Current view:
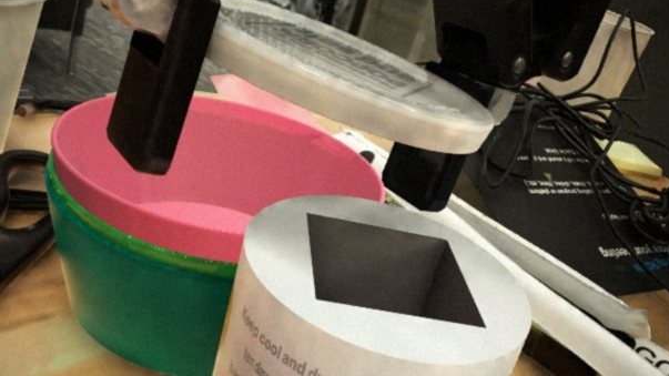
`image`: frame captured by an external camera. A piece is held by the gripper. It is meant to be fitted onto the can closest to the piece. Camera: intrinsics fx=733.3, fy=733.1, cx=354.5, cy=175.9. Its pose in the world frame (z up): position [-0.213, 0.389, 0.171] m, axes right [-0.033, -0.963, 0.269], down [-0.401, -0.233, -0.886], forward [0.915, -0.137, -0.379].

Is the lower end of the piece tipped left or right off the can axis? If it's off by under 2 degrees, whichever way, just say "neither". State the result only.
Left
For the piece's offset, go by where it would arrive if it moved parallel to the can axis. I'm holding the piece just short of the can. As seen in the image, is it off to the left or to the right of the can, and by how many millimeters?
To the left, 27.3 mm
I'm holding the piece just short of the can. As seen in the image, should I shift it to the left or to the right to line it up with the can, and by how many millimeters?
To the right, 27.3 mm
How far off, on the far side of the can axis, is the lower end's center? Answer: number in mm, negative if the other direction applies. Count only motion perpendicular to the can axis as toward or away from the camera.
3.9
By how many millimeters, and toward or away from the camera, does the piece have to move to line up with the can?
3.9 mm toward the camera.
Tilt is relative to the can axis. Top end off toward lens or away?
away
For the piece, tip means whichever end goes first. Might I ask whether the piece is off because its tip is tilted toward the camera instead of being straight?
Yes
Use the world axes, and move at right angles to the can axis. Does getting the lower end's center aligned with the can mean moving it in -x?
Yes
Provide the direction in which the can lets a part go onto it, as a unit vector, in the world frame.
[0.00, 0.00, -1.00]
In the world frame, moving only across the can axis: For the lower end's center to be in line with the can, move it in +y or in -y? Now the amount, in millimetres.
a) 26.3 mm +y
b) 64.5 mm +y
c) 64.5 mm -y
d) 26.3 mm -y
d
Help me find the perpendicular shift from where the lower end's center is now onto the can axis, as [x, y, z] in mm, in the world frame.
[-8.1, -26.3, 0.0]
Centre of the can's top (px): [390, 265]
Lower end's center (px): [329, 79]
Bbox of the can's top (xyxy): [244, 194, 531, 363]
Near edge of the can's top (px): [376, 352]
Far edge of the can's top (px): [399, 206]
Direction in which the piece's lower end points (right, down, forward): [-0.38, 0.88, 0.28]
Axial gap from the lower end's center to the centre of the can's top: 40.4 mm
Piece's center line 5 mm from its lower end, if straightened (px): [335, 59]
